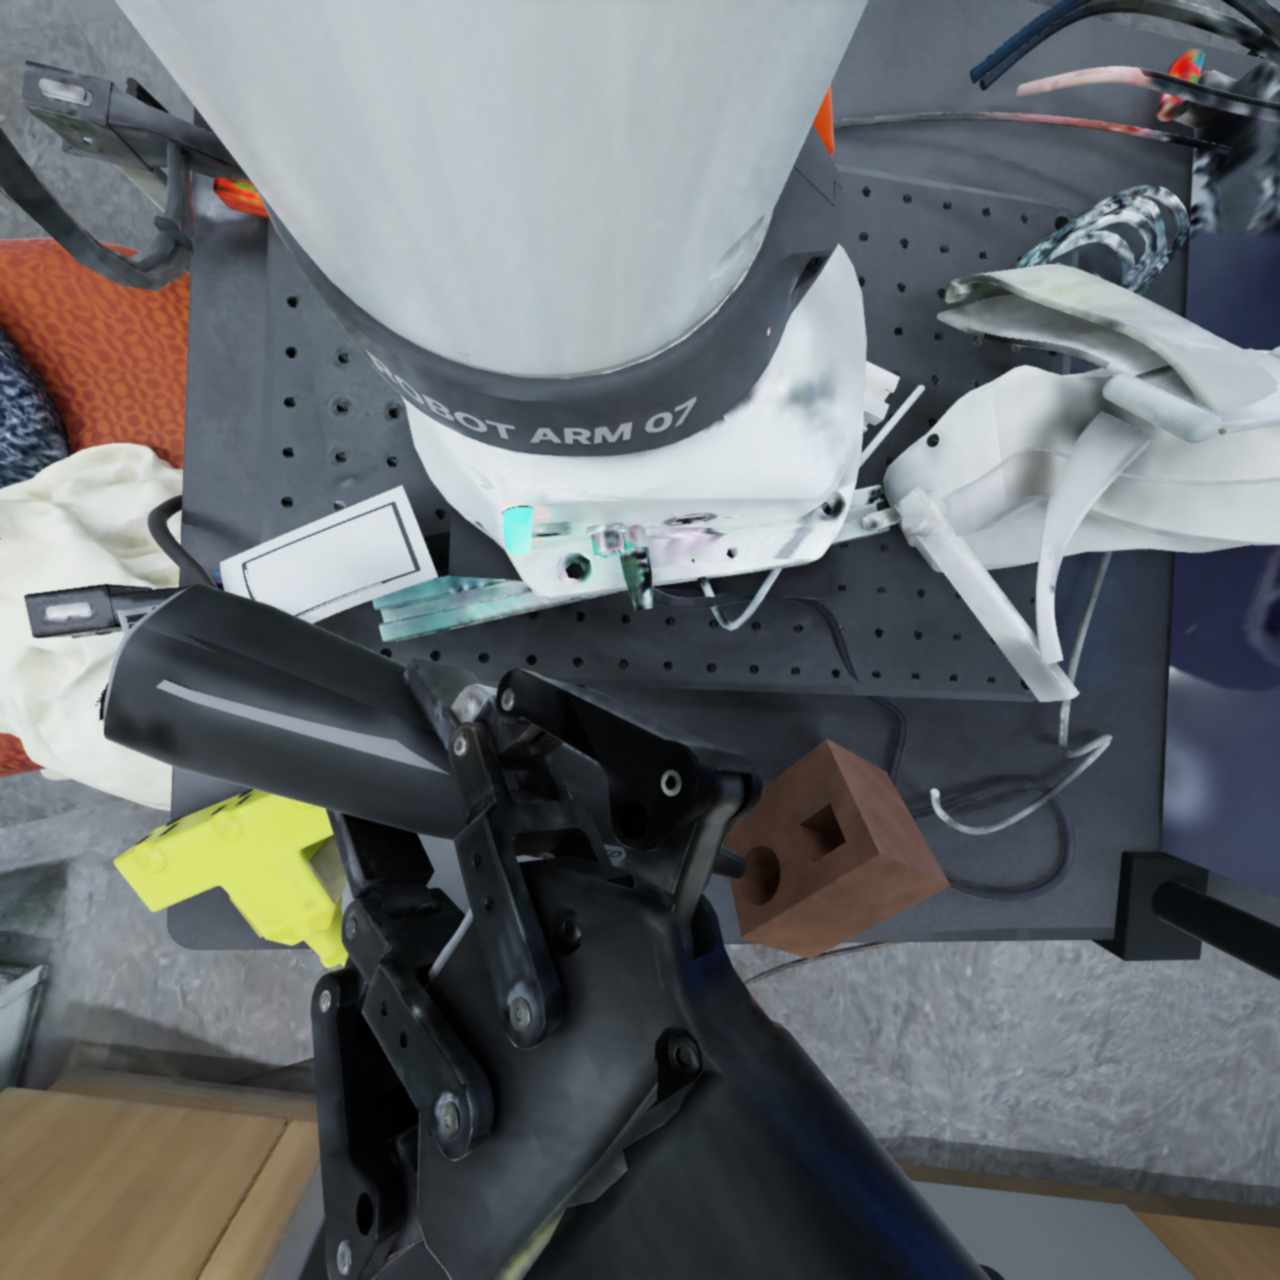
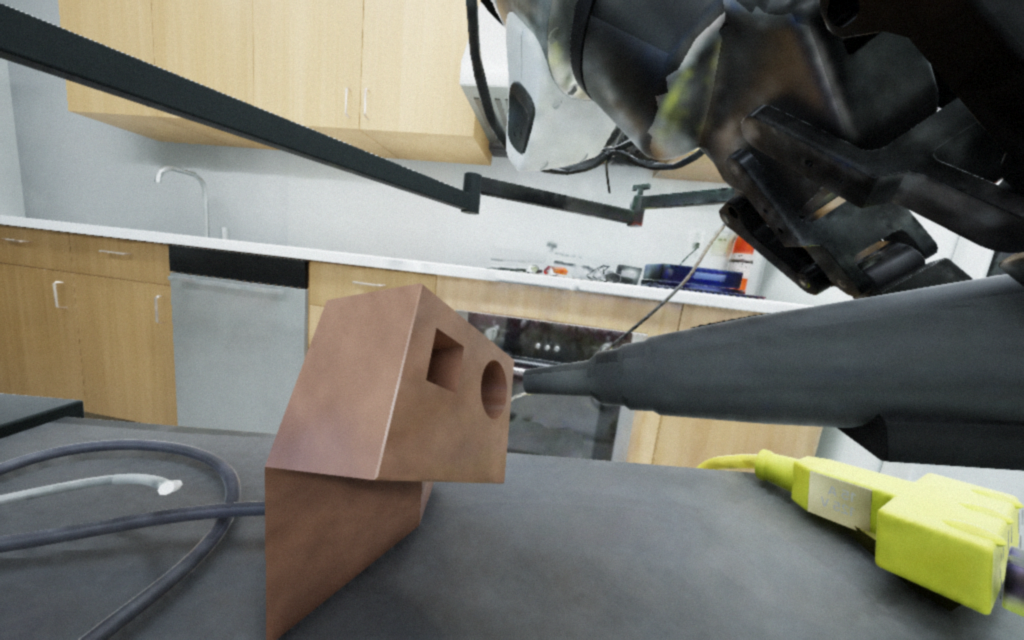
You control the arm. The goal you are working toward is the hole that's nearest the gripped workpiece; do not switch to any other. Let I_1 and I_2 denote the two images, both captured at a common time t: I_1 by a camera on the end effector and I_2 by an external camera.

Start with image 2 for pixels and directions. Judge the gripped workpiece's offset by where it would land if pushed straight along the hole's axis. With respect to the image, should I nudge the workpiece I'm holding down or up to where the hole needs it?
down
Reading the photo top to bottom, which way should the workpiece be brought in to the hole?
Toward the bottom
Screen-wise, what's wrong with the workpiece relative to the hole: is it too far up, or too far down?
It's too far up on the screen.
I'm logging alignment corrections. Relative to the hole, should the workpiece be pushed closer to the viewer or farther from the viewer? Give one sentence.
It should be pushed farther from the viewer.
